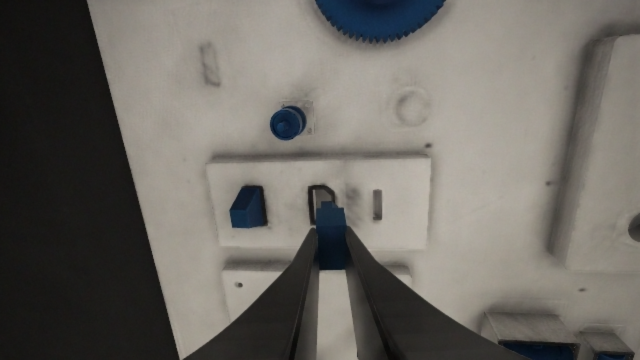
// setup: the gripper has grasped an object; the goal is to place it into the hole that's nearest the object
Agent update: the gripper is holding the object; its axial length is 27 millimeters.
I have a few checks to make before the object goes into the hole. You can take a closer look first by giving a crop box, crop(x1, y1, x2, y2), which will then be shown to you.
crop(270, 170, 370, 270)
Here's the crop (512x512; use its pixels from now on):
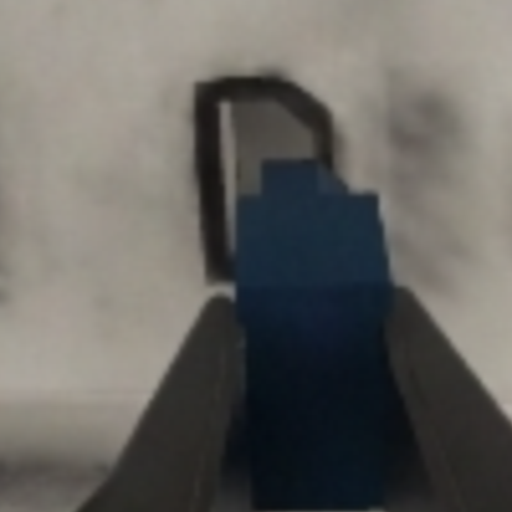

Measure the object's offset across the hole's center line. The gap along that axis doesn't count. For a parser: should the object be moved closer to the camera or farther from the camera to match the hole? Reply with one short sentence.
It should be moved farther from the camera.

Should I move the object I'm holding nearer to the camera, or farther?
I should move it farther.

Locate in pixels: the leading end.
(306, 239)

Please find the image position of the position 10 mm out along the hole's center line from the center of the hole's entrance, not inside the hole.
(256, 223)

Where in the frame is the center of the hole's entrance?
(268, 182)

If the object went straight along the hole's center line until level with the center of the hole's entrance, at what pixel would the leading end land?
(319, 179)

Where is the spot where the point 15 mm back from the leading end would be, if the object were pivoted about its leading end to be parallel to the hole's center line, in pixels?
(289, 314)

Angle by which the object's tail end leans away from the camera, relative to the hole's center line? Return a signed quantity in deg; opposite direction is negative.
1

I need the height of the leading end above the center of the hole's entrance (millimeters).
14.3
